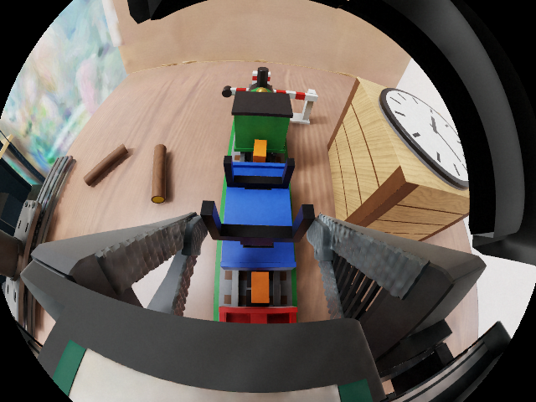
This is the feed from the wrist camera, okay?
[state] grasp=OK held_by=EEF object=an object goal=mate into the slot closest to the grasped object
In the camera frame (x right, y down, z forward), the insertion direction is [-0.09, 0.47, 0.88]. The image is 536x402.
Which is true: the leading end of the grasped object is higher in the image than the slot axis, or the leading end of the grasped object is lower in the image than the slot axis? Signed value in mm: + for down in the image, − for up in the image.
7
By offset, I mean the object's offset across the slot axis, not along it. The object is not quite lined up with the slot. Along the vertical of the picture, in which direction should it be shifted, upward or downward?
Upward
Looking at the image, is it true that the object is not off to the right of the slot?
Yes
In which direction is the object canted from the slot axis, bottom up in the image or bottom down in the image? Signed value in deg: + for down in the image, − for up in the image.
4
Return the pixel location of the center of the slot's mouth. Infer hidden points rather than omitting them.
(258,240)
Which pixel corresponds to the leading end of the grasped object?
(256,240)
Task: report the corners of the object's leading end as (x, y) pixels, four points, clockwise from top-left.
(241,235), (270,236), (270,246), (241,245)
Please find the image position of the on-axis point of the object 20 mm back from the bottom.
(256,229)
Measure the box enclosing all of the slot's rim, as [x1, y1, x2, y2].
[244, 234, 272, 246]
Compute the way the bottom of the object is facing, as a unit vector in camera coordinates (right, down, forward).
[-0.08, 0.52, 0.85]
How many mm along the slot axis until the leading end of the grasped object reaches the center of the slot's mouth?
Unclear at this size: about 10 to 26 mm. A closer look would help.
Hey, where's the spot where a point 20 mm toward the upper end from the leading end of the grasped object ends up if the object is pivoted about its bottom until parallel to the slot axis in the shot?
(257,231)
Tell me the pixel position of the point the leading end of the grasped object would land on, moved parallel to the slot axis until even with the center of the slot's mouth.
(255,248)
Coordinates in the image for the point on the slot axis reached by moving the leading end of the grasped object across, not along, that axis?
(259,231)
